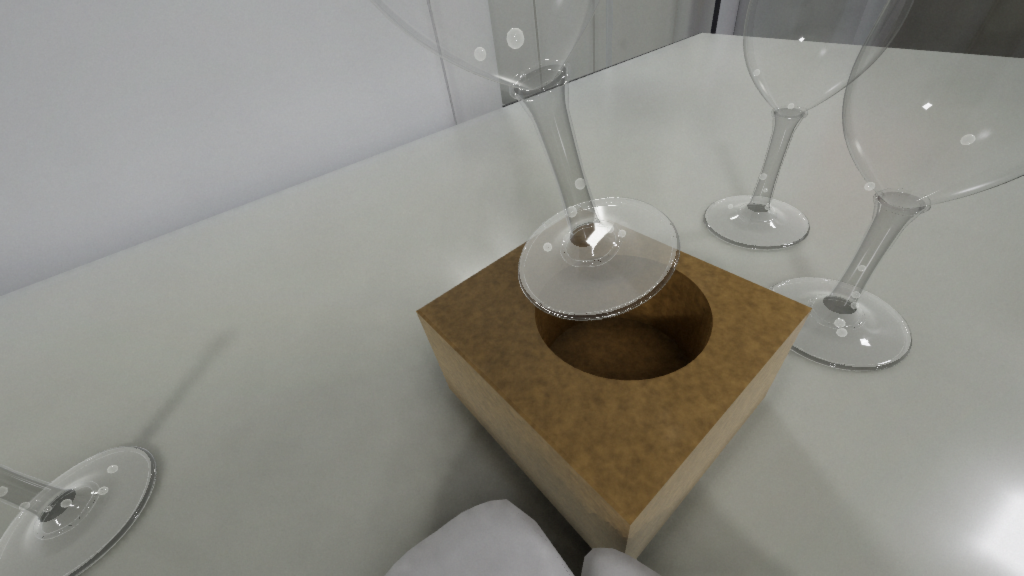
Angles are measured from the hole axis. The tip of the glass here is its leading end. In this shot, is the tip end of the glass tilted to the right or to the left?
It's tilted to the right.
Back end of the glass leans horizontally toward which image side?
Left
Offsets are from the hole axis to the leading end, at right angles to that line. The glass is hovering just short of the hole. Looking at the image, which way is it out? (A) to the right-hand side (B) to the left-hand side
B
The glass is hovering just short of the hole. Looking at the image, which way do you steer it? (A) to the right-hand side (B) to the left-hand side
A
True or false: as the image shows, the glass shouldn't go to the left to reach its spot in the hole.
True
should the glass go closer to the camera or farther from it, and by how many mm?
closer to the camera, 15 mm
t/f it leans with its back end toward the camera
true
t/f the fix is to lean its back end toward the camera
false
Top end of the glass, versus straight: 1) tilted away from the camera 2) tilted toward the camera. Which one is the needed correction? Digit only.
1
